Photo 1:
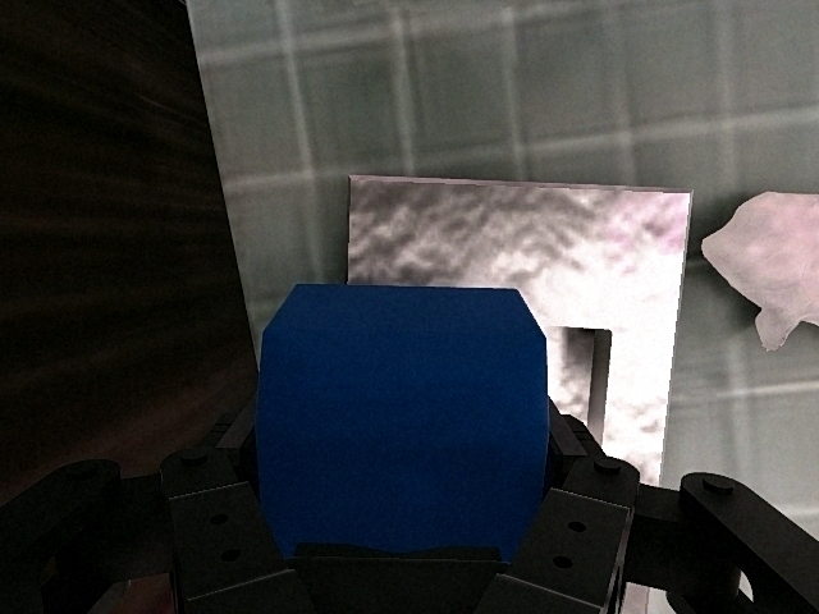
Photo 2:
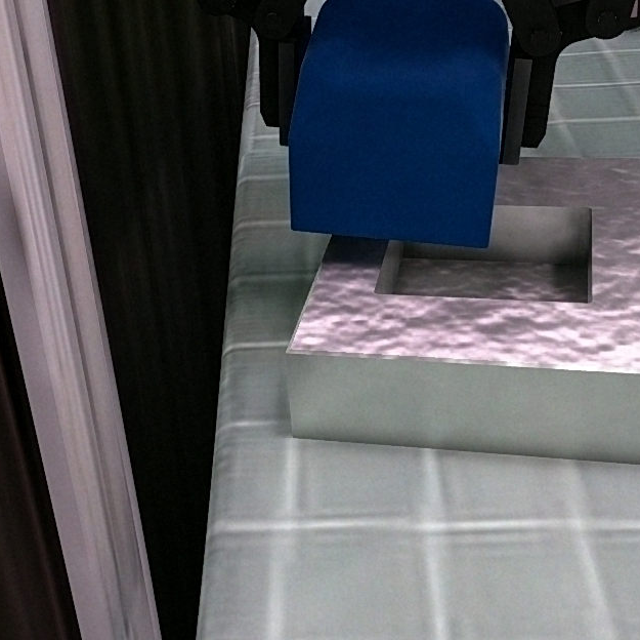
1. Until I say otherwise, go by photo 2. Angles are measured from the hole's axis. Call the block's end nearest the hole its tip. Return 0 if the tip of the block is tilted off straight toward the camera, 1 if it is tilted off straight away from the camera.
1

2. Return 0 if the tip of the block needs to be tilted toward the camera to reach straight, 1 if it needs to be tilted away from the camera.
0

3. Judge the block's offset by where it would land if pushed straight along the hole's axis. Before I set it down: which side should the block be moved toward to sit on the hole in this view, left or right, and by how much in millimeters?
Right, 29.2 millimeters

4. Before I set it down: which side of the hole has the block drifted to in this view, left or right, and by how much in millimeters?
Left, 29.2 millimeters

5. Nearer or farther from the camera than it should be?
farther

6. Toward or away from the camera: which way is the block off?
Away from the camera

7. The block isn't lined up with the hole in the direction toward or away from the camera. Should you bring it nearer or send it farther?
Nearer

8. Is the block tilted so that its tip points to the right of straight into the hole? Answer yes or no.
no
